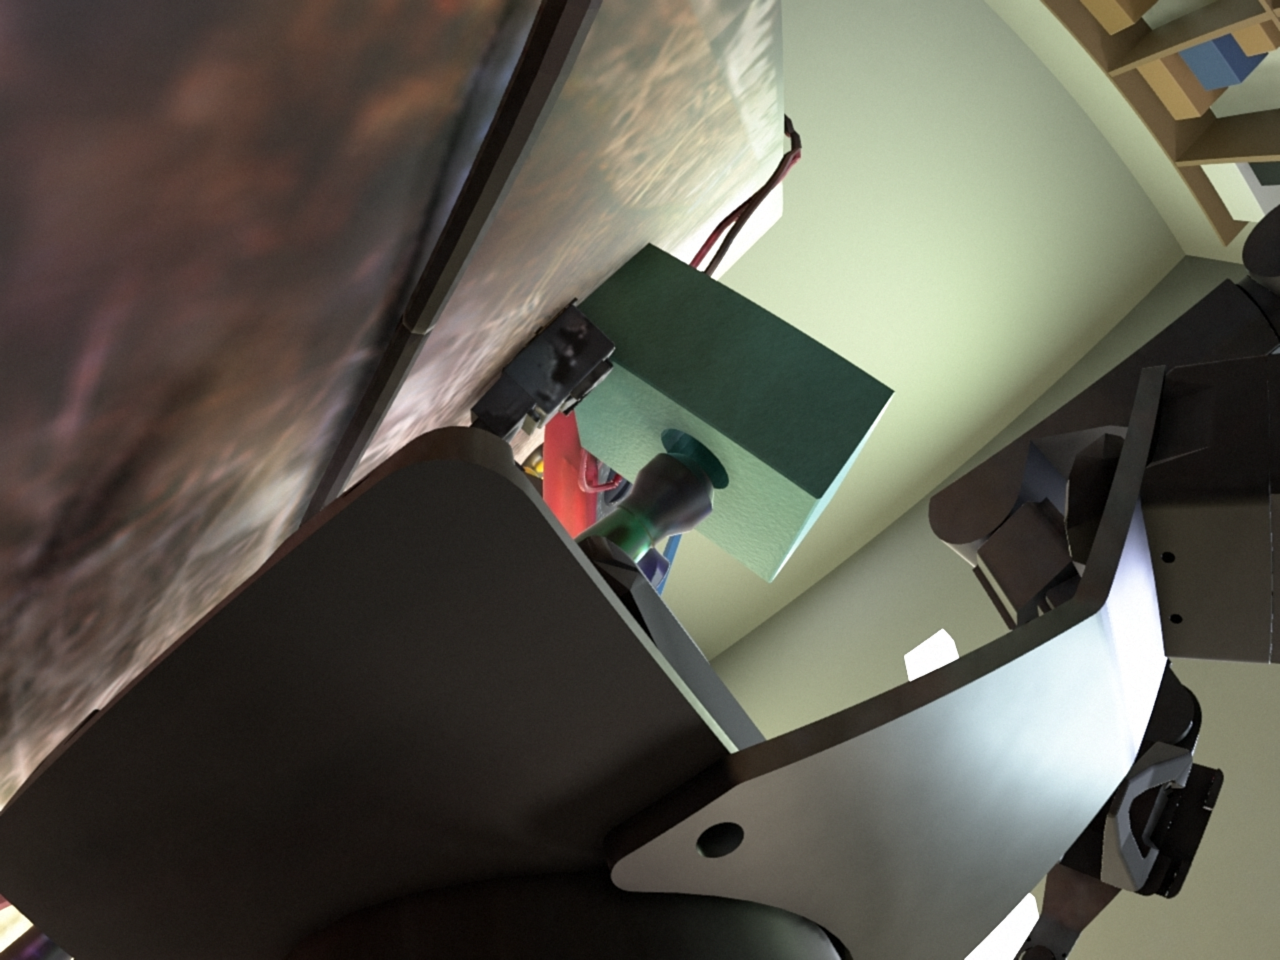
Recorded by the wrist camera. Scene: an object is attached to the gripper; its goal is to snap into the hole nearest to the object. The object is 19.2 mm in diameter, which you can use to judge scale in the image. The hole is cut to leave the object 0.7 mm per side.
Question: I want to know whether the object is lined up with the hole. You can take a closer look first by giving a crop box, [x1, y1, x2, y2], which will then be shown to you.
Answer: [580, 400, 790, 610]
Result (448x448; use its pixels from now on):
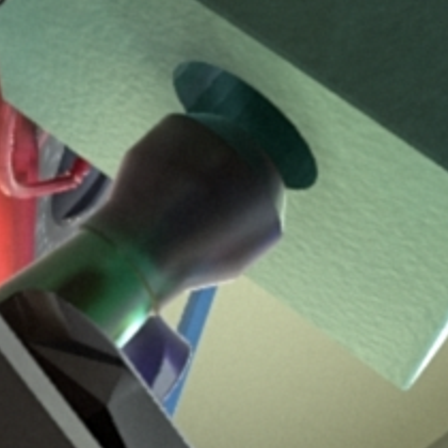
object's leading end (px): [243, 161]
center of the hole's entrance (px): [244, 127]
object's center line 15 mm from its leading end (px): [148, 244]
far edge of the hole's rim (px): [222, 153]
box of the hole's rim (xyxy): [172, 60, 318, 190]
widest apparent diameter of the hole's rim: 182 px
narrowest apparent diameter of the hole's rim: 71 px
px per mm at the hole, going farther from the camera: 3.4
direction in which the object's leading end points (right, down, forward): [0.73, -0.61, 0.31]
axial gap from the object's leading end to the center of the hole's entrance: 3.3 mm
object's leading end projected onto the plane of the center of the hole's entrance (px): [260, 141]
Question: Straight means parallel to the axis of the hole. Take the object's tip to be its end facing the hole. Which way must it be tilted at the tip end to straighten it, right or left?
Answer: left
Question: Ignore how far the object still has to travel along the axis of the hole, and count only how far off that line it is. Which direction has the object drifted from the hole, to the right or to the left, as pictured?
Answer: It has drifted to the right.
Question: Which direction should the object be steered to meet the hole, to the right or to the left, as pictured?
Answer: It should be steered to the left.
